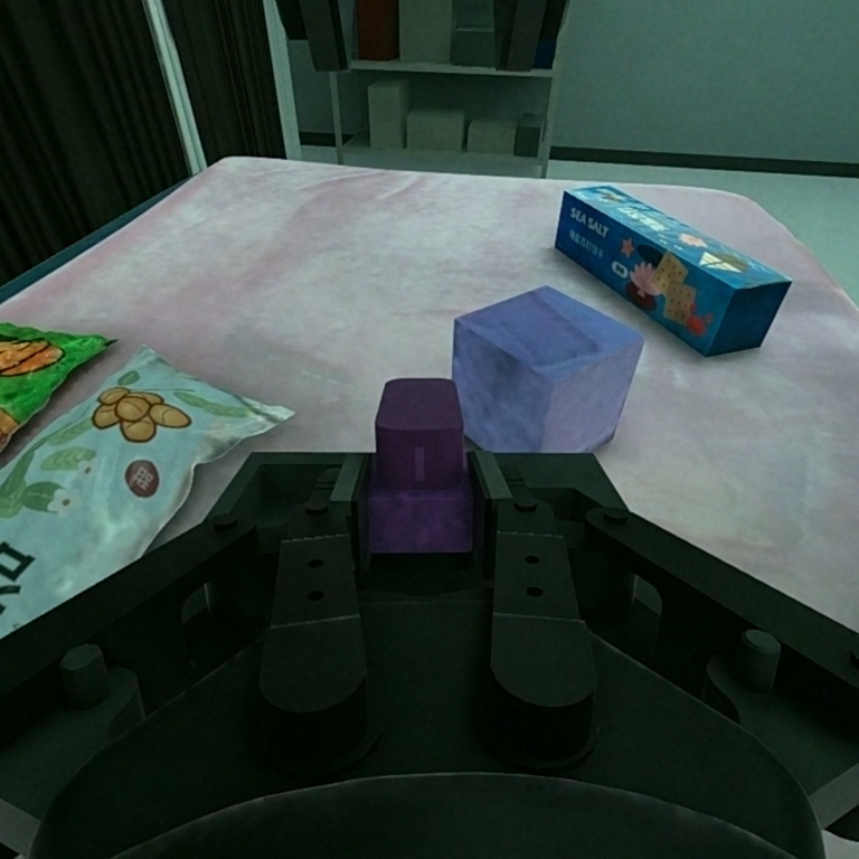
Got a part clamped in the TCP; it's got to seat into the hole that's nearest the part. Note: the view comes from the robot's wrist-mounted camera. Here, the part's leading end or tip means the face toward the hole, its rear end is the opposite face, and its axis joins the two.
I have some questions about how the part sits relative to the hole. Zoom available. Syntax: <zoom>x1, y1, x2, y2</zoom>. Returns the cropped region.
<zoom>270, 270, 610, 610</zoom>
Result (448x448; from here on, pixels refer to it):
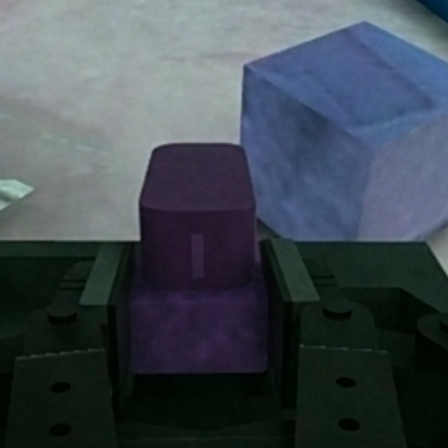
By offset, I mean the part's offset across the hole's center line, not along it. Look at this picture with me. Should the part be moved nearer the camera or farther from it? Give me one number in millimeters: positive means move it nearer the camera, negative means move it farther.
-1.8 mm
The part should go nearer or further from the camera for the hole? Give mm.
Further, 1.8 mm.
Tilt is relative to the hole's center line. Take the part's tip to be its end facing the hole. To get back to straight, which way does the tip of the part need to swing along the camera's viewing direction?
Away from the camera
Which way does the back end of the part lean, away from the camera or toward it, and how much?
Away from the camera, 4 degrees.
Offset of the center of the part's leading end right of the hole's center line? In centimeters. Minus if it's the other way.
0.03
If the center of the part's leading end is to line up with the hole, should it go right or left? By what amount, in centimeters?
0.03 cm left
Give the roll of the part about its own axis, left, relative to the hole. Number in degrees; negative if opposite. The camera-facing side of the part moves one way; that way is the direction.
-1
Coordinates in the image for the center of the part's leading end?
[199, 306]
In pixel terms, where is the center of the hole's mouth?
[198, 315]
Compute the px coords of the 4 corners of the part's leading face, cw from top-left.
[151, 257], [249, 256], [267, 373], [130, 374]
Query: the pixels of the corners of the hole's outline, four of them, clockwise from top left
[145, 256], [256, 256], [273, 396], [118, 396]
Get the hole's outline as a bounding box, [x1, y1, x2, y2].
[118, 256, 273, 396]
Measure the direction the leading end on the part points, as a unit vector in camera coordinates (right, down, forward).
[0.01, 0.94, 0.34]
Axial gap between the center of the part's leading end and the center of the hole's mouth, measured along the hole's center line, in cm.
0.39 cm
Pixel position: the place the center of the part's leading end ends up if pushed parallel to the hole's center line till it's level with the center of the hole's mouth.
[199, 318]
